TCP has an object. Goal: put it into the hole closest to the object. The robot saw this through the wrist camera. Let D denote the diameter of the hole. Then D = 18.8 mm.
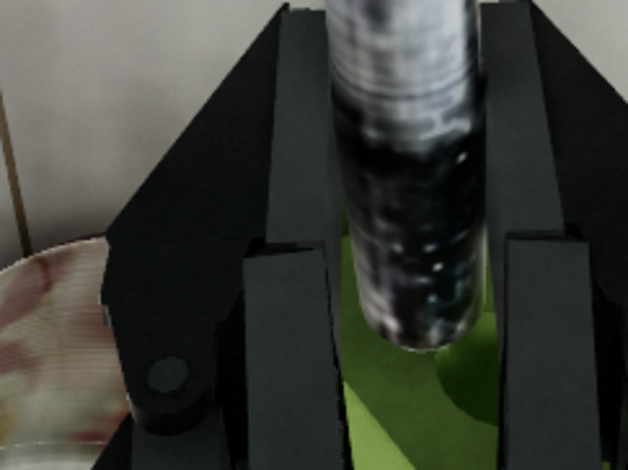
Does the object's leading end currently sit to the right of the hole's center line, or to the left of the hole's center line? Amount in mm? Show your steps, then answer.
Leading end at (424, 310), hole at (503, 367)
Gap along the axis ≈ 9.4 mm
Pushed straight in, it lands at (417, 356)
Its miss has a component of 86.9 px to the left
Scale that way ≈ 7.26 px/mm
Offset = 86.9 / 7.26 = 12.0 mm
Final answer: Left, 12.0 mm
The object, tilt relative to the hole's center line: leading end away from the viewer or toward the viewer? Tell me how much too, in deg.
Away, 2°
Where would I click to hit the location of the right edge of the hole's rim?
(571, 382)
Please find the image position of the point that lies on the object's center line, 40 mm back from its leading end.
(408, 89)
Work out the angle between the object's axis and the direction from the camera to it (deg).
39°
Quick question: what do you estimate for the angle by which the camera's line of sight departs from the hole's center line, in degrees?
39°
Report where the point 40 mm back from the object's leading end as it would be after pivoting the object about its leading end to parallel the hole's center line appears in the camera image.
(459, 87)
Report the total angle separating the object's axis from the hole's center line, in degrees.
9°
